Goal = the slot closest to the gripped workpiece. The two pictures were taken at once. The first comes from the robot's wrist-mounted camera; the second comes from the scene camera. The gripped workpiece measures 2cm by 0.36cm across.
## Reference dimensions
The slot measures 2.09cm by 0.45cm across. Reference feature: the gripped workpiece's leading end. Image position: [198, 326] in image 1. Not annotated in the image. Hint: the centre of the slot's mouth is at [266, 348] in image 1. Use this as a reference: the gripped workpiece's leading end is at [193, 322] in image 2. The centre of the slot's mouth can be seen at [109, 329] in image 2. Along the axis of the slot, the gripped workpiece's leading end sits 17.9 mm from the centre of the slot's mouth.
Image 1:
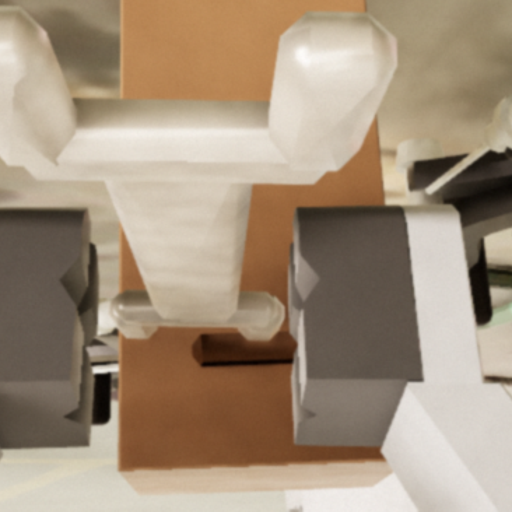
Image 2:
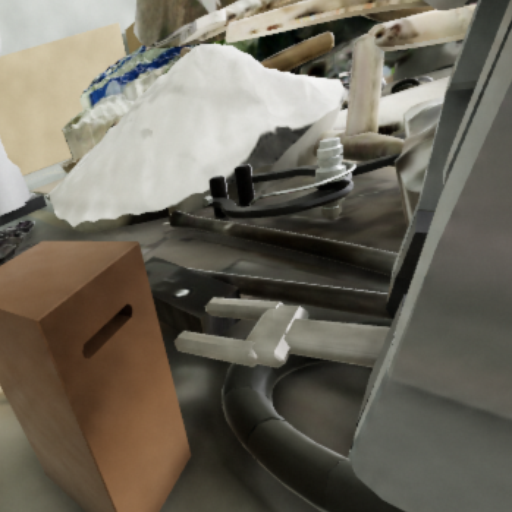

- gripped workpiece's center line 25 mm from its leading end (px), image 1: [194, 297]
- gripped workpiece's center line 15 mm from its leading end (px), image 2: [268, 332]
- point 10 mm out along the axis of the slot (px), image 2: [142, 339]
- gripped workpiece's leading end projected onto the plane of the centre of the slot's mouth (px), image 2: [129, 309]
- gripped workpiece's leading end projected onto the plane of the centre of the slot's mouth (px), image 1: [200, 353]

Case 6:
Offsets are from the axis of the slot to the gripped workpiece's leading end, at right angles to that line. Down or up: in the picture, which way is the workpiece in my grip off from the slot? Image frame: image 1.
down

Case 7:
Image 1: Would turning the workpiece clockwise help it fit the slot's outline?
No.

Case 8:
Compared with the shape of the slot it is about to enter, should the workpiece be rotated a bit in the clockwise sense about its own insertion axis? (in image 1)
No

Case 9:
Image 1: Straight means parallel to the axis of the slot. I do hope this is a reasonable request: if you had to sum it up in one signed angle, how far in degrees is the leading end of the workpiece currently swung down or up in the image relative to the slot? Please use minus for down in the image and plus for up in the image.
+5°

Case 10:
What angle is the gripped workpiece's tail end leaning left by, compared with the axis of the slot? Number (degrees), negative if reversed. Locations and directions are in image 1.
0

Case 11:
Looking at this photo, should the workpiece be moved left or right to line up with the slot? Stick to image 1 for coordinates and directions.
It should be moved right.

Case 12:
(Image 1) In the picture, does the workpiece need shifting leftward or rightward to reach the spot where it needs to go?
It needs shifting rightward.

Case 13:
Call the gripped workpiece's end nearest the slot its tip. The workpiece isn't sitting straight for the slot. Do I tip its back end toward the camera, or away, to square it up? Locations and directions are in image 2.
Away

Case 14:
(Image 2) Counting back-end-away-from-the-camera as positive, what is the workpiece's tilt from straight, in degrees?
-4 degrees
